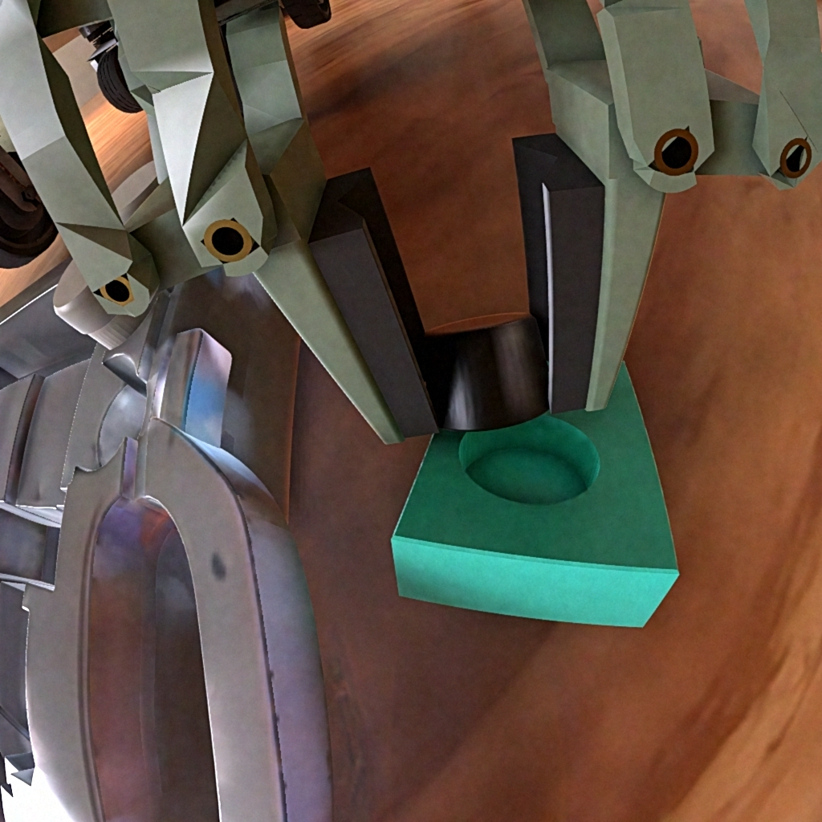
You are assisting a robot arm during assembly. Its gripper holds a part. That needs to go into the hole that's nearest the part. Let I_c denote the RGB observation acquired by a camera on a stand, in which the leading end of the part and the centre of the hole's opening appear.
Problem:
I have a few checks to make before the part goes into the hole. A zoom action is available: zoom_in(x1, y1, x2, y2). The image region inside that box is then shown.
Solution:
zoom_in(330, 250, 700, 620)
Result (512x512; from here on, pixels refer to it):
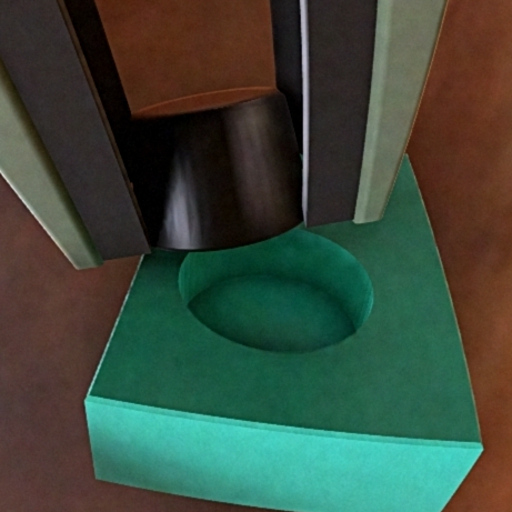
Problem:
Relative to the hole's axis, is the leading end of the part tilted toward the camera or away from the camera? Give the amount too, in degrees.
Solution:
toward, 14°
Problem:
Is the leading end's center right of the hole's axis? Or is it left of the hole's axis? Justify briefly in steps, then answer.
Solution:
Leading end at (224, 218), hole at (277, 280)
Gap along the axis ≈ 7.1 mm
Pushed straight in, it lands at (222, 253)
Its miss has a component of 57.3 px left
Scale that way ≈ 5.98 px/mm
Offset = 57.3 / 5.98 = 9.6 mm
Final answer: left
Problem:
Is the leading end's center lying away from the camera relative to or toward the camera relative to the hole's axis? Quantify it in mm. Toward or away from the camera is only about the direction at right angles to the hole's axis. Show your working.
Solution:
Leading end at (224, 218), hole at (277, 280)
Gap along the axis ≈ 7.1 mm
Pushed straight in, it lands at (222, 253)
Its miss has a component of 21.8 px away from the camera
Scale that way ≈ 3.69 px/mm
Offset = 21.8 / 3.69 = 5.9 mm
Final answer: away, 5.9 mm
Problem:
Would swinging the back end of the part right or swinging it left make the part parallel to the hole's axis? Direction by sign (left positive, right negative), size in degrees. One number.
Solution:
-13
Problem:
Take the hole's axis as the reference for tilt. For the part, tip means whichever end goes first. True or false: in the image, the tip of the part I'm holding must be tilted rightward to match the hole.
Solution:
False
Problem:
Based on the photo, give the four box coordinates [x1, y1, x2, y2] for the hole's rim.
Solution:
[178, 225, 372, 352]
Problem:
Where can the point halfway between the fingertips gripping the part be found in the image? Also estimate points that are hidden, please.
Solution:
(218, 179)
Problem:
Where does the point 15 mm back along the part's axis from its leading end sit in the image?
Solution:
(209, 128)
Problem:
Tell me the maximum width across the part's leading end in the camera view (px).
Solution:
175 px
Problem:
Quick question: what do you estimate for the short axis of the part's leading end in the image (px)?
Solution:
56 px
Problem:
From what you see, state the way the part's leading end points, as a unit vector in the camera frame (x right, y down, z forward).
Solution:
[0.21, 0.93, 0.29]
